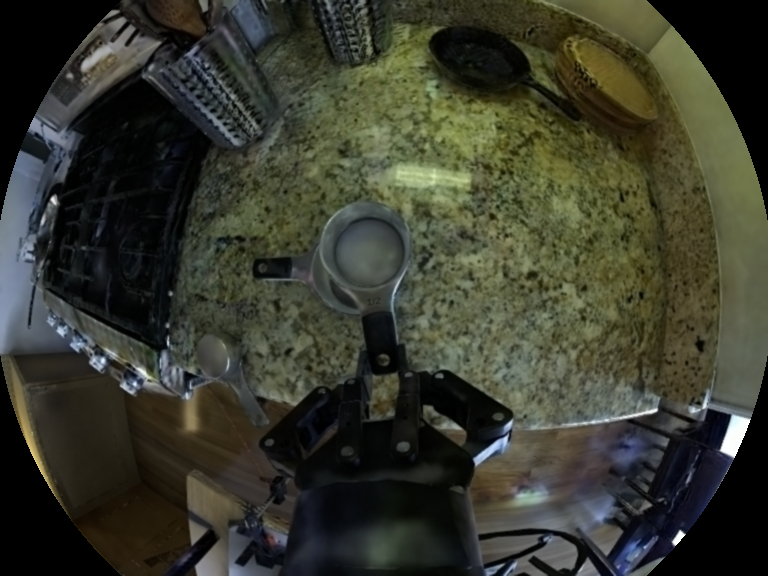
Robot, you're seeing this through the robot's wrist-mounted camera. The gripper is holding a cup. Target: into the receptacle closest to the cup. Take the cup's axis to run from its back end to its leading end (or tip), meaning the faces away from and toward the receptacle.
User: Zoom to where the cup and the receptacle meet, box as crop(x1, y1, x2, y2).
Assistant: crop(260, 120, 490, 350)
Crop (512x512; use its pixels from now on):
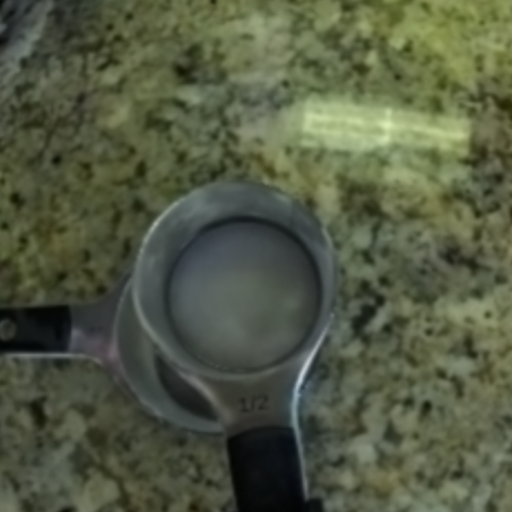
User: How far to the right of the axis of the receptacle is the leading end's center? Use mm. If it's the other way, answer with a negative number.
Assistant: 11.6
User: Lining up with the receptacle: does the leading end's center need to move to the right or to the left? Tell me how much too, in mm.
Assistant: Left, 11.6 mm
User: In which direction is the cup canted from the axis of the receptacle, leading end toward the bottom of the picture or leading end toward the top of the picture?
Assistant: Up
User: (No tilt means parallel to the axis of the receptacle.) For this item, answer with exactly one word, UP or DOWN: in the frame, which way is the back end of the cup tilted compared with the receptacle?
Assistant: DOWN
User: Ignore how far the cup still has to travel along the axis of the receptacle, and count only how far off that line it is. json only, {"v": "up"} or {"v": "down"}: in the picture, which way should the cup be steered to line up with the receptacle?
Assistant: {"v": "down"}
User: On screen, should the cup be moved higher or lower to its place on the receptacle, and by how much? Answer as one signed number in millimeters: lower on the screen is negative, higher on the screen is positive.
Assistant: -12.7 mm
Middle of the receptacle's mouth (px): (214, 327)
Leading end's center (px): (242, 294)
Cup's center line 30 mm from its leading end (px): (234, 281)
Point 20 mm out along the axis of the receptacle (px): (205, 318)
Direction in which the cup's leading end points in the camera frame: [0.04, 0.02, 1.00]
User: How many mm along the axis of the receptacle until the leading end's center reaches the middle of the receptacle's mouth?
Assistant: Unclear when looking along the axis: about 0 to 12 mm. A look from the side would help.
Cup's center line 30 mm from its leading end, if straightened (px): (232, 275)
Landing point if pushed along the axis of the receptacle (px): (243, 295)
